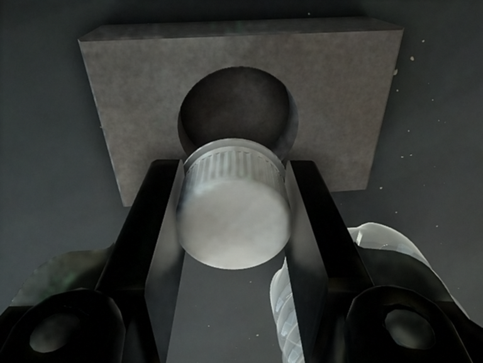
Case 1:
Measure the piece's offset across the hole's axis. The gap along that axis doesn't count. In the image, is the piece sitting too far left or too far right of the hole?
Left
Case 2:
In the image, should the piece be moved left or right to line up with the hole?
Right
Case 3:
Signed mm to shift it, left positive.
-3.7 mm
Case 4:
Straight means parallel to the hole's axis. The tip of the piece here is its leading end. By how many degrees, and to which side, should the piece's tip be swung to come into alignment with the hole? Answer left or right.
4.1 degrees, left
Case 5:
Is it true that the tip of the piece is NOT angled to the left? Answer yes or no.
yes
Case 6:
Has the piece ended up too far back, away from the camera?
Yes
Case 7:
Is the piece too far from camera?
Yes
